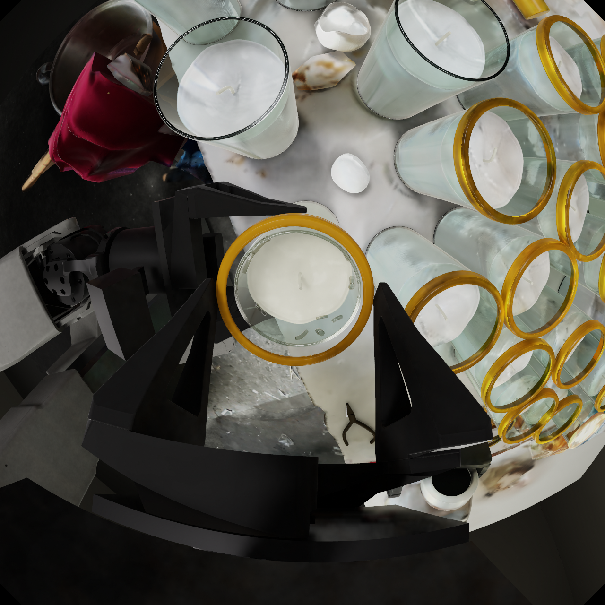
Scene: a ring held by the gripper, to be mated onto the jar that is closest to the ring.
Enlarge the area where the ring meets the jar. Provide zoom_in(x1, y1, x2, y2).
zoom_in(120, 160, 410, 450)
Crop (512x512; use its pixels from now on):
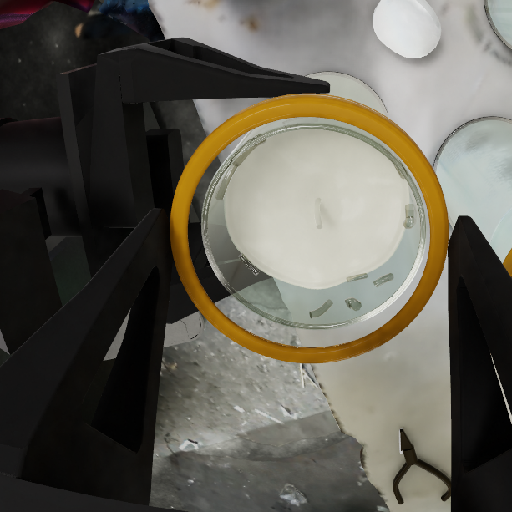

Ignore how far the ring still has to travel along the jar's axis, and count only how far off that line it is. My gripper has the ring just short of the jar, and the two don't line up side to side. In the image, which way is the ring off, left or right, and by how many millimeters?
Left, 1.3 mm

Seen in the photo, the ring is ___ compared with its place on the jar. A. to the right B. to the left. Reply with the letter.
B

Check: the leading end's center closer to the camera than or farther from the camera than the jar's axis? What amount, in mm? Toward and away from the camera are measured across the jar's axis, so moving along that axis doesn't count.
closer, 6.6 mm

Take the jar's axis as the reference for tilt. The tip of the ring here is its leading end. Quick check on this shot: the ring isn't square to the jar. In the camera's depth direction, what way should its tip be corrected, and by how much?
Toward the camera, 7°

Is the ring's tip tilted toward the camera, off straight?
No.

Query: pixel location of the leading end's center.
[308, 232]

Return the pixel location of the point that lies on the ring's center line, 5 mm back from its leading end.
[308, 237]

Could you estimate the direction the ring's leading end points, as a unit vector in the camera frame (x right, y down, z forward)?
[0.02, -0.33, 0.94]

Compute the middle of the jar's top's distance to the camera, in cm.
15.2 cm

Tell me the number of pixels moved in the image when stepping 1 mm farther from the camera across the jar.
3.0

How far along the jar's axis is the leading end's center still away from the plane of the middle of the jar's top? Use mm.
12.1 mm

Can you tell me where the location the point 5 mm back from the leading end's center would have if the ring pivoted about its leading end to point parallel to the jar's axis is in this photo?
[307, 240]

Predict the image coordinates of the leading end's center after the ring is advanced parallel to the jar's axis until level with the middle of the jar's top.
[311, 215]

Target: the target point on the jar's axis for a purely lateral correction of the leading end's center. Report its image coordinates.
[310, 254]
